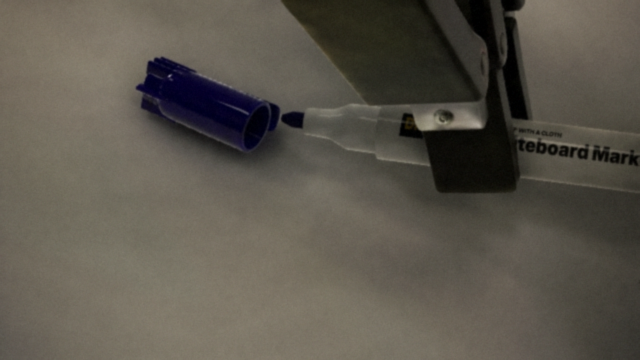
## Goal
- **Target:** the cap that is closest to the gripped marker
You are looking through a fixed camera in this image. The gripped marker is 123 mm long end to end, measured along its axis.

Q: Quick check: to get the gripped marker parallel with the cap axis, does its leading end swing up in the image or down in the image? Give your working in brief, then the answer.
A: Leading end at [280, 117]
50 mm back along its center line: [460, 140]
If it were straight, that would be at [443, 186]
The difference has a component of 49.4 px up in the image
At about 3.83 px/mm, that's 49.4 / 3.83 = 12.9 mm
Its rear end leans asin(12.9 / 50) = 15° that way, so its leading end points down in the image
Answer: Up

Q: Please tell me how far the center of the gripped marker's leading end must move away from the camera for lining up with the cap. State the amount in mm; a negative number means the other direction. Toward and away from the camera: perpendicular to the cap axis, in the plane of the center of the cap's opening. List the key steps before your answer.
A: Leading end at [280, 117], cap at [256, 127]
Gap along the axis ≈ 8.4 mm
Pushed straight in, it lands at [255, 107]
Its miss has a component of 9.3 px toward the camera
Scale that way ≈ 1.52 px/mm
Offset = 9.3 / 1.52 = 6.1 mm
Answer: 6.1

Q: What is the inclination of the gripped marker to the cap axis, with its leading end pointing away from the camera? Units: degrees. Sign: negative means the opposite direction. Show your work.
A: If it were straight, the gripped marker would be seen about 66° from end-on
It's seen about 73° from end-on
Its rear end leans 73 - 66 = 7° away from the camera, so its leading end points toward the camera
Answer: -7

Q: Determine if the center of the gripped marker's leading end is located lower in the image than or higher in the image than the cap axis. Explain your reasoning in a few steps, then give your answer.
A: Leading end at [280, 117], cap at [256, 127]
Gap along the axis ≈ 8.4 mm
Pushed straight in, it lands at [255, 107]
Its miss has a component of 18.2 px up in the image
Scale that way ≈ 3.58 px/mm
Offset = 18.2 / 3.58 = 5.1 mm
Answer: Higher
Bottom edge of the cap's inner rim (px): [247, 149]
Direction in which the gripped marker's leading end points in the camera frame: [-0.96, -0.13, 0.25]
